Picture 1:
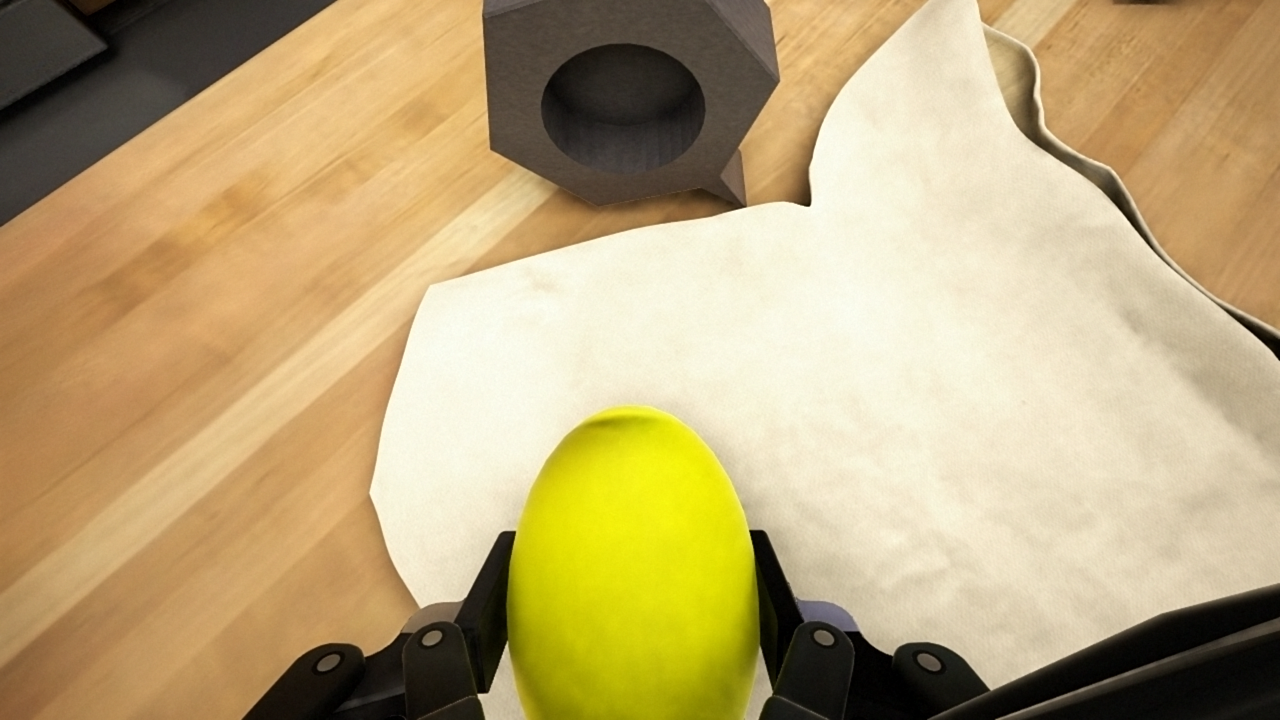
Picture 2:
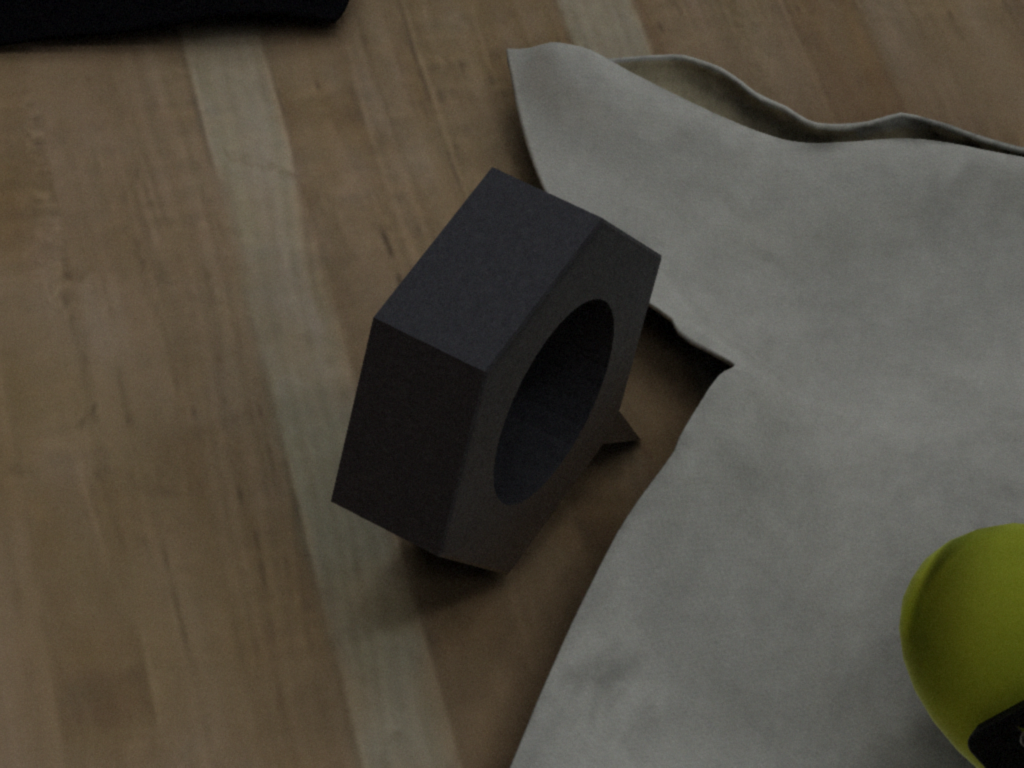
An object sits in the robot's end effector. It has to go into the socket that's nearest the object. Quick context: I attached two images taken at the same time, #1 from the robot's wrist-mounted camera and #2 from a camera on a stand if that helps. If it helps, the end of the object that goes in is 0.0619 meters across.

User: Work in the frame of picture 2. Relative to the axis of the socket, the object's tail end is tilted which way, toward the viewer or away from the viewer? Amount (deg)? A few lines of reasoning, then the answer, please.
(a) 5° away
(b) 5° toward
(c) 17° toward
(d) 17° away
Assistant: If it were straight, the object would be seen about 77° from end-on
It's seen about 82° from end-on
Its tail end leans 82 - 77 = 5° away from the viewer, so its leading end points toward the viewer
Answer: a
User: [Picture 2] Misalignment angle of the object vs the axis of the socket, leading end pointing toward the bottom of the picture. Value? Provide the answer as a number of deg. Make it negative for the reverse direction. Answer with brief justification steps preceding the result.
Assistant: Leading end at (912, 577)
30 mm back along its center line: (1011, 634)
If it were straight, that would be at (1013, 627)
The difference has a component of 7.4 px toward the bottom of the picture
At about 3.8 px/mm, that's 7.4 / 3.8 = 1.9 mm
Its tail end leans asin(1.9 / 30) = 4° that way, so its leading end points toward the top of the picture
Answer: -4
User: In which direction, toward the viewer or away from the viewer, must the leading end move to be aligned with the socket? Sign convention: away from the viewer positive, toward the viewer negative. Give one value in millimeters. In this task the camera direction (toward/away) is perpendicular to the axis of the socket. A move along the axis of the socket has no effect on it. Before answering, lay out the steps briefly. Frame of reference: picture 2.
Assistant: Picture 2: leading end at (912, 577), socket at (554, 402)
Picture 1: leading end at (629, 404), socket at (623, 119)
Let g be the gap along the axis, d the offset away from picture 2's camera, and s the offset downward in picture 2
s ≈ 0.1 mm
In picture 2 it looks 105.9 mm out along the axis: 0.94 g + 0.33 d = 105.9
In picture 1 it looks 0.0 mm across the axis (right is positive): 0.71 d - 0.7 s = 0.0
Solving: g = 112.6 mm, d = 0.1 mm
Answer: -0.1
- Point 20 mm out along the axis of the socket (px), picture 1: (624, 162)
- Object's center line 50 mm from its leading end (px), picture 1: (633, 573)
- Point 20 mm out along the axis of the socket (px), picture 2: (616, 432)
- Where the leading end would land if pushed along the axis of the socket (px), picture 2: (554, 402)
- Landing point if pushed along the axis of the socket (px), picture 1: (623, 119)
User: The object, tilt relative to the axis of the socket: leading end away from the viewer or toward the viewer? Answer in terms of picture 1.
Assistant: Toward
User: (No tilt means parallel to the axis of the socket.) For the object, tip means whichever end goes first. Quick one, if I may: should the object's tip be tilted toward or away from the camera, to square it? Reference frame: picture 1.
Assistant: Away
